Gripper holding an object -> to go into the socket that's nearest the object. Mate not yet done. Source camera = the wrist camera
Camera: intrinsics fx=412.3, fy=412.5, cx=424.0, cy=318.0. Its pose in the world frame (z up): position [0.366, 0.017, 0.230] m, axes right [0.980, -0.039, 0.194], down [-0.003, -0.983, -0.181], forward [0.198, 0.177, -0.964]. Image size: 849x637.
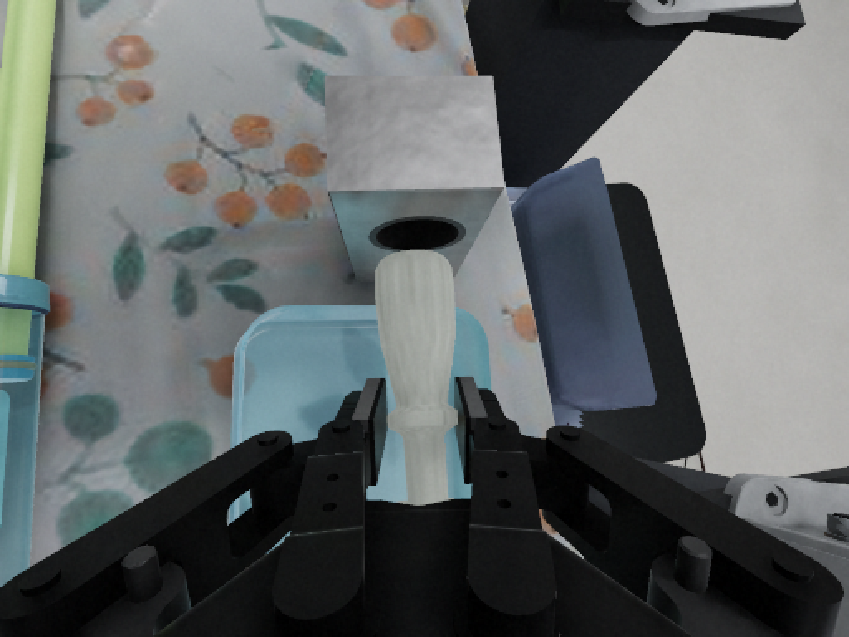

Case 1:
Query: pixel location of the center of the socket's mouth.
[417, 236]
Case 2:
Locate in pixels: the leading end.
[412, 262]
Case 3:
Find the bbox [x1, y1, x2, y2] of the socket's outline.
[376, 219, 458, 250]
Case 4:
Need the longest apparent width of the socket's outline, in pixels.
82
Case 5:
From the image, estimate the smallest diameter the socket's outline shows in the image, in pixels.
30
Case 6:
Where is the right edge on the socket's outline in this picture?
[458, 233]
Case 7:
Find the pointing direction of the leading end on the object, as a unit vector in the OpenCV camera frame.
[-0.07, -0.97, 0.23]
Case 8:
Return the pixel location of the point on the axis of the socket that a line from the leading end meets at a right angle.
[419, 261]
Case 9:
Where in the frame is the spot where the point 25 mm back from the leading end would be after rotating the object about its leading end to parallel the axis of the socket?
[416, 323]
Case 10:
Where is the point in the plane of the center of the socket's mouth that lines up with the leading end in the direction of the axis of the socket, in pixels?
[411, 236]
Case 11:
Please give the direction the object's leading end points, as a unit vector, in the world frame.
[-0.02, 1.00, -0.06]
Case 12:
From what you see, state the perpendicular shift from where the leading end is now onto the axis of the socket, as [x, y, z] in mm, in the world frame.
[2.4, 0.1, 0.6]
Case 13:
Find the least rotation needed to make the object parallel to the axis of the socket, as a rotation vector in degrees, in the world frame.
[4, 0, 1]
